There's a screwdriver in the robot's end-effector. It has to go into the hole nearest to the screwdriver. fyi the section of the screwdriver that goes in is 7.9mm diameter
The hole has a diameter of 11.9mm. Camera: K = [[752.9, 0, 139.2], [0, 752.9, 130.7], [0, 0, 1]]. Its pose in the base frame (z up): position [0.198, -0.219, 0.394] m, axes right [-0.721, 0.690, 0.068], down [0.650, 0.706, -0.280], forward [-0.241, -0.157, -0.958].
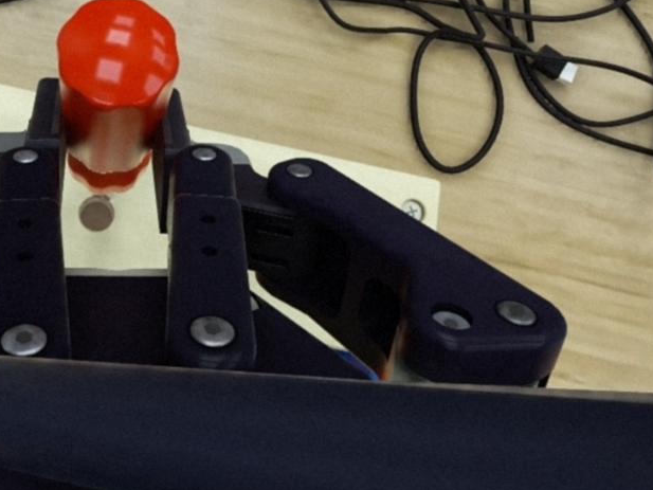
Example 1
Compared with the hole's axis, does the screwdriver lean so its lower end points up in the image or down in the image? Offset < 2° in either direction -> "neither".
neither

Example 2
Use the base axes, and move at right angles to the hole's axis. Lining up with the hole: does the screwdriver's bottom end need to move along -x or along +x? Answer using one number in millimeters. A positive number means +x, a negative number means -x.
+6.7

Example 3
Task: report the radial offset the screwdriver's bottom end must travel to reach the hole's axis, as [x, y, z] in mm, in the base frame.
[6.7, 3.4, 0.0]

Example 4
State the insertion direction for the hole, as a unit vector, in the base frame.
[0.00, 0.00, -1.00]

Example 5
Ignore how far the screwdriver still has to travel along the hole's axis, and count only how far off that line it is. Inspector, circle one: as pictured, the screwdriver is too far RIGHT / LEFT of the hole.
Right

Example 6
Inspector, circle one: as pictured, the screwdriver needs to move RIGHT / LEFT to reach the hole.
Left

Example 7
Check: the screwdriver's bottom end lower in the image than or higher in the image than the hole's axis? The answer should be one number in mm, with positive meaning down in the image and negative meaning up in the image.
-7.1

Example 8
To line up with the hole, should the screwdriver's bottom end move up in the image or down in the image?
down
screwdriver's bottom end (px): (103, 193)
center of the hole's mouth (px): (96, 213)
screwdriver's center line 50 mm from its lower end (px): (107, 156)
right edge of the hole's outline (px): (113, 213)
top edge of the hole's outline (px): (96, 197)
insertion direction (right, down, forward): [-0.07, 0.28, 0.96]
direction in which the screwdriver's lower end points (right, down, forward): [-0.07, 0.30, 0.95]

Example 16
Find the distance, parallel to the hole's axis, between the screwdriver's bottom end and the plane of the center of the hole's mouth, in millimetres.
Hard to tell when looking along the axis: roughly 0 to 14 mm. A side view would settle it.
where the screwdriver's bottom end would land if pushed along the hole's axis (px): (103, 194)
